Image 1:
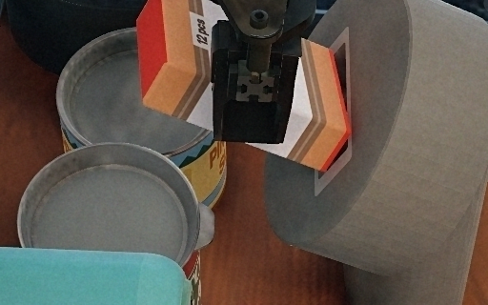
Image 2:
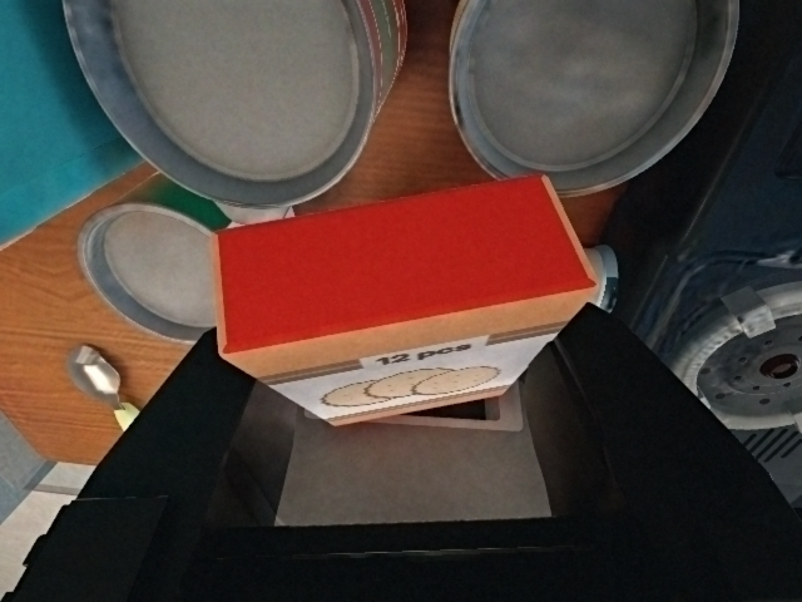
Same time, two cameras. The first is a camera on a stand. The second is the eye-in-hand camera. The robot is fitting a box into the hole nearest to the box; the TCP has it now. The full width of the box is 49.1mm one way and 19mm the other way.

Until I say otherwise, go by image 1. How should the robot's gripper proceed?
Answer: Twist the box 14° clockwise, as seen from its back end. Then push it straight in.

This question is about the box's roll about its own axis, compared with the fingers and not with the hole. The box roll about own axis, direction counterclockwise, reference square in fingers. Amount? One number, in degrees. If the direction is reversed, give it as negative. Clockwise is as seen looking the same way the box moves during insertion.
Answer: 8
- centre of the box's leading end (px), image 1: (329, 110)
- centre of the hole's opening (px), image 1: (331, 109)
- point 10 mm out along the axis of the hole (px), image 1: (307, 100)
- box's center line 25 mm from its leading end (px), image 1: (268, 86)
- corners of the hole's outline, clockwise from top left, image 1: (345, 41), (348, 150), (318, 180), (317, 72)
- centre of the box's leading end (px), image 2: (410, 378)
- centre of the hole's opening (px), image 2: (411, 380)
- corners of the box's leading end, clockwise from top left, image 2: (322, 361), (485, 331), (503, 395), (329, 428)
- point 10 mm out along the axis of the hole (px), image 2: (409, 371)
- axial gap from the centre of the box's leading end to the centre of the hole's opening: 0.7 mm
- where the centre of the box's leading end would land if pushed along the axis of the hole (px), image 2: (410, 378)
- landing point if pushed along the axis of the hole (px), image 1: (331, 110)
